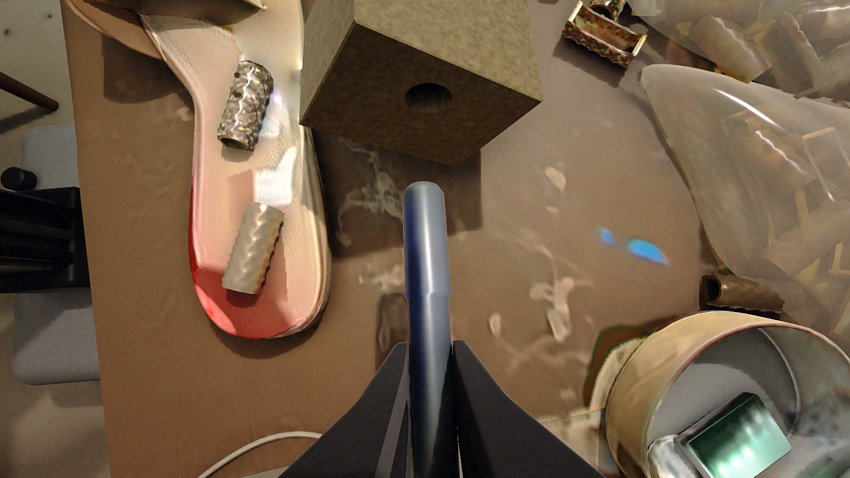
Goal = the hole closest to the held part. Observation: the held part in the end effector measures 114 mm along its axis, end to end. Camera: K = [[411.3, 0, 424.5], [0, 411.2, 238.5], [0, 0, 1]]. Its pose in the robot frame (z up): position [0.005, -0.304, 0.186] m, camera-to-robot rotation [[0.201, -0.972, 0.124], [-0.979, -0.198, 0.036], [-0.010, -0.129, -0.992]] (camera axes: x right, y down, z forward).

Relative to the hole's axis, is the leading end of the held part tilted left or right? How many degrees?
Right, 0.3°
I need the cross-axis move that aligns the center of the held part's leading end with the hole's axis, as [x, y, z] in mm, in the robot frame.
[2.5, -2.5, 8.8]
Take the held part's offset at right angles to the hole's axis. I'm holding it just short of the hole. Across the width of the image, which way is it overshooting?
To the left.
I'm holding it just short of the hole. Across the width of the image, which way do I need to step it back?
To the right.
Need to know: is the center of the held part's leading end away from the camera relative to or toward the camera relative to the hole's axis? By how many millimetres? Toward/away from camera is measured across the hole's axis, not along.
Away, 9 mm
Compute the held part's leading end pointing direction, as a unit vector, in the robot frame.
[0.95, 0.24, -0.22]
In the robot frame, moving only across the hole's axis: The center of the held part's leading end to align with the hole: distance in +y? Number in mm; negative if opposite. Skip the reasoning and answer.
-3
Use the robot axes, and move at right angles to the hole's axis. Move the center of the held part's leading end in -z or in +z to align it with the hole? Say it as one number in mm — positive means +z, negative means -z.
+9
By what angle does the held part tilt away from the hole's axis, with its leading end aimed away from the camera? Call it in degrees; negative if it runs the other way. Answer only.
+1.1
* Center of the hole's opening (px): (428, 98)
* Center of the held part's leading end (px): (423, 188)
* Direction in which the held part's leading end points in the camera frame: [-0.04, -0.94, 0.34]
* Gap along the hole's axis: 26 mm
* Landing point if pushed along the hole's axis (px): (419, 116)
